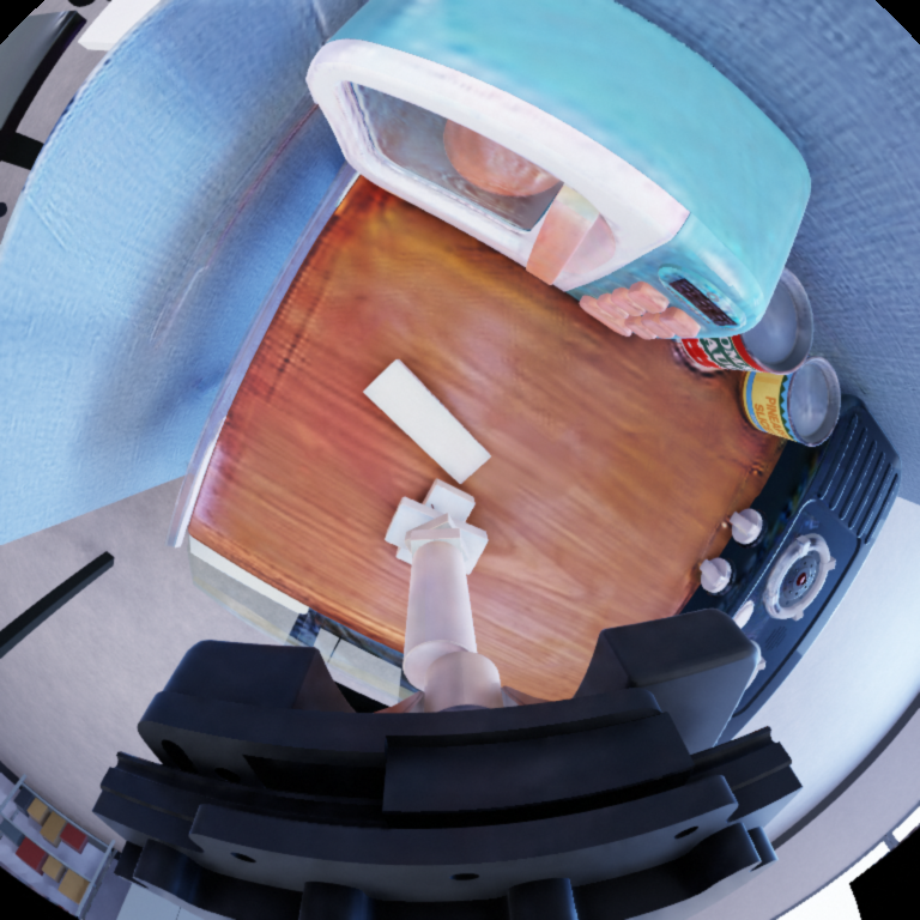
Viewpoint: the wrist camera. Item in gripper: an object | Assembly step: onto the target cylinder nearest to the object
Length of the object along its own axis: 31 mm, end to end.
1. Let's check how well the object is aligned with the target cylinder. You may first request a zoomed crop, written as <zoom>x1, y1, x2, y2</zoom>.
<zoom>350, 570, 550, 770</zoom>
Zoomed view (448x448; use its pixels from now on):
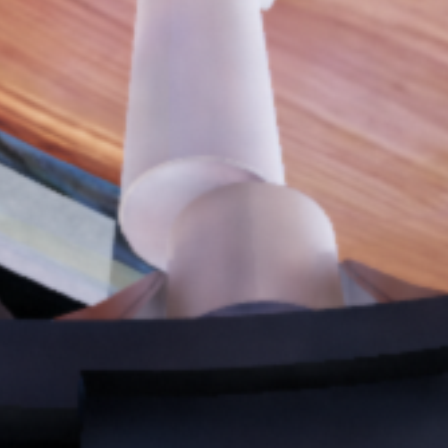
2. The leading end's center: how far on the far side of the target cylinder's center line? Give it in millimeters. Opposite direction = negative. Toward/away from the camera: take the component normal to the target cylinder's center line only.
3.6
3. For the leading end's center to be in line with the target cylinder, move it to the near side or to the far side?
Near side
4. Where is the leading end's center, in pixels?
[250, 243]
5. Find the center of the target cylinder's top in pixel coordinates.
[204, 223]
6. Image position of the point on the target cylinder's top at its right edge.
[290, 220]
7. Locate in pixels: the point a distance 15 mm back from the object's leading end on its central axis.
[254, 298]
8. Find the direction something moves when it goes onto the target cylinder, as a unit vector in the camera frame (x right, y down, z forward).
[-0.04, -0.25, 0.97]
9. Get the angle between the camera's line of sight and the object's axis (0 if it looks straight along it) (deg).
40°
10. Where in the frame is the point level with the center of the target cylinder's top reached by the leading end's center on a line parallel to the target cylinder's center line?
[250, 236]
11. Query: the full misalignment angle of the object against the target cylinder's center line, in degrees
4°
